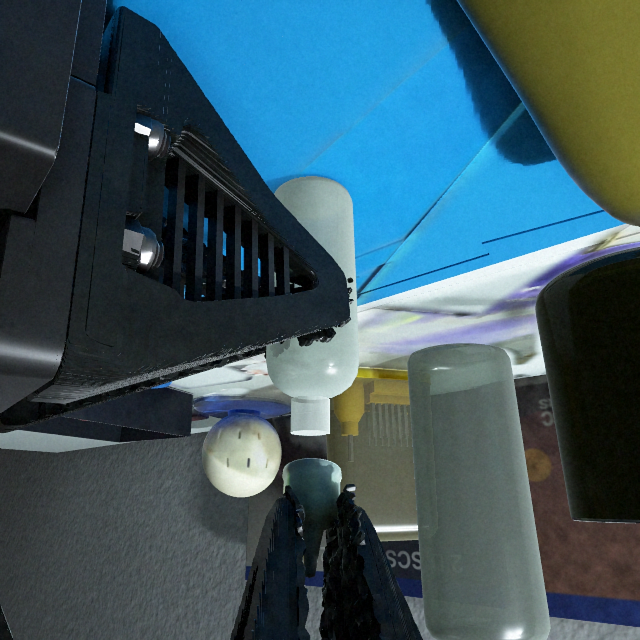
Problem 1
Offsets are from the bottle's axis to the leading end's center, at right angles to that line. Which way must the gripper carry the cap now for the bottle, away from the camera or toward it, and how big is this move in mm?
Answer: Away from the camera, 7.1 mm.

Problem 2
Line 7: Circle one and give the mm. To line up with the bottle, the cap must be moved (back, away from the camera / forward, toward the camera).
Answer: Back, away from the camera, 7.1 mm

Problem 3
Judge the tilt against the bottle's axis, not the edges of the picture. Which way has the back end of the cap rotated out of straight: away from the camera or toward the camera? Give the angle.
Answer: Toward the camera, 22°

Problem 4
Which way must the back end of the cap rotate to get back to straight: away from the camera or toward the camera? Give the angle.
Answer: Away from the camera, 22°
